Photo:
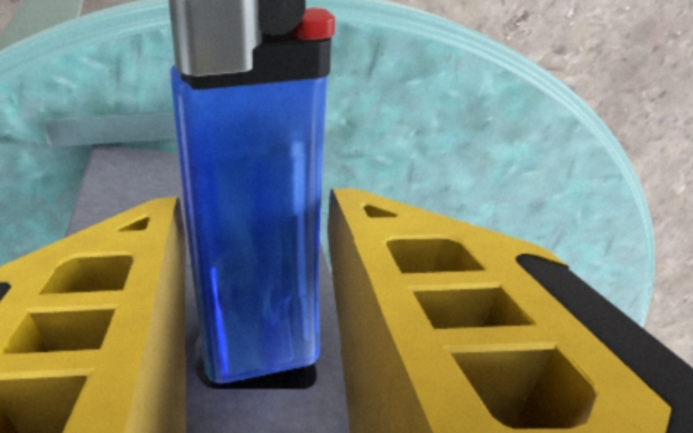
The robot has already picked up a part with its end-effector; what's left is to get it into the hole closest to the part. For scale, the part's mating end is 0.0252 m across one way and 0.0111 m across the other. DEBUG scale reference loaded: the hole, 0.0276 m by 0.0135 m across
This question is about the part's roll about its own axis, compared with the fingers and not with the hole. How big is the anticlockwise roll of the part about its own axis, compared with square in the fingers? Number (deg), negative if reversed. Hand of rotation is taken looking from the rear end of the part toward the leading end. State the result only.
+7.9
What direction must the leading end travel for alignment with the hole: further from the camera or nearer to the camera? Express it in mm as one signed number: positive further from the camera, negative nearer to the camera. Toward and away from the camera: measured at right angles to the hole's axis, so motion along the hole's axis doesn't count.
+1.8
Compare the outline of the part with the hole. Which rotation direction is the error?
Counterclockwise
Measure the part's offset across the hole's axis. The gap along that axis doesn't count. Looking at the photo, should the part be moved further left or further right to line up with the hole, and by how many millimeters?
Further left, 0.6 mm
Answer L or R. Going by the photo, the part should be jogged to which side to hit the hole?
L
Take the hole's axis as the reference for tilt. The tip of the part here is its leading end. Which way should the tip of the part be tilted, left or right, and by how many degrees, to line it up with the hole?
Left, 12.0 degrees
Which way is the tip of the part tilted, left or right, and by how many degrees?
Right, 12.0 degrees
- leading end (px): (261, 354)
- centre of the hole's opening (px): (256, 362)
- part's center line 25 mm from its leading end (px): (258, 266)
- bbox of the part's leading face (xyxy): [203, 327, 318, 385]
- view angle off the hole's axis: 39.1°
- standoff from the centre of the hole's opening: 5.0 mm
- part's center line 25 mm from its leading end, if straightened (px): (286, 268)
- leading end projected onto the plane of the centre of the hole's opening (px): (256, 369)
